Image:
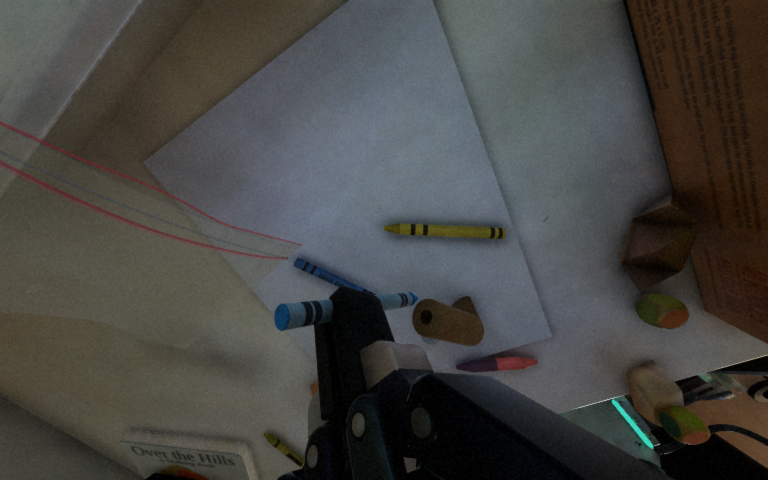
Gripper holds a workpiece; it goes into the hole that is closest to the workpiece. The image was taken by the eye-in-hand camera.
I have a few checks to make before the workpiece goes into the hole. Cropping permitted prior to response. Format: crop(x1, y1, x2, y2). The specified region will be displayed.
crop(360, 240, 460, 340)
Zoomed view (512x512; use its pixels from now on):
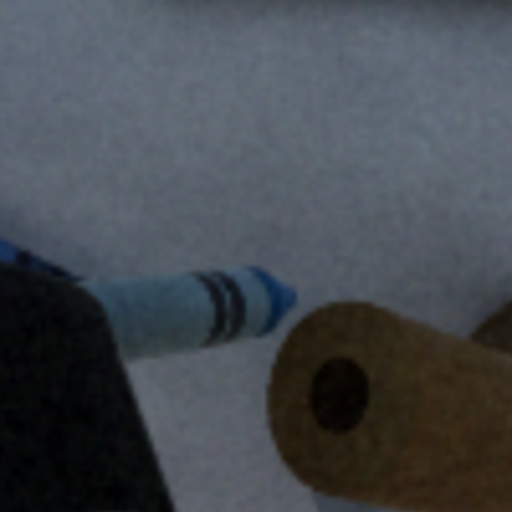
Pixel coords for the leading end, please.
[288, 297]
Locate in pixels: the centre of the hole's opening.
[338, 394]
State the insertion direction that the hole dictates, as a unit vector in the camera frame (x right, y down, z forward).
[0.72, 0.38, 0.58]
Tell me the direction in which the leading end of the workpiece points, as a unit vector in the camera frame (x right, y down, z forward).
[0.57, 0.14, 0.81]
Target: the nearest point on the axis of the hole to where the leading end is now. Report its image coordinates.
[313, 387]
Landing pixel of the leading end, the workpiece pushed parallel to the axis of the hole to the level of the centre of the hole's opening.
[312, 306]
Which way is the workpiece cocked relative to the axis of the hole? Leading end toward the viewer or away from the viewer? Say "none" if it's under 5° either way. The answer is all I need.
away
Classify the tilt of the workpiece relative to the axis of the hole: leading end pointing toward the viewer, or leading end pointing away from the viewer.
away
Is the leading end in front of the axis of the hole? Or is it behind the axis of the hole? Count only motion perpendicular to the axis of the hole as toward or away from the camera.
behind
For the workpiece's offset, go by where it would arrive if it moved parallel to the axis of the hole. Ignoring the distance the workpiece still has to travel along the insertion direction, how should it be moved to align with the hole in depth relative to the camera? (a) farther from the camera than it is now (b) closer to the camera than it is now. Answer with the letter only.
b
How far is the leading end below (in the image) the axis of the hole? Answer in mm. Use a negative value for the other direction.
-9.0
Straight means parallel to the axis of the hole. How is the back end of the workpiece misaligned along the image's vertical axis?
Tilted down
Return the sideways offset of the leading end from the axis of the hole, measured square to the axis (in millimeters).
11.6 mm
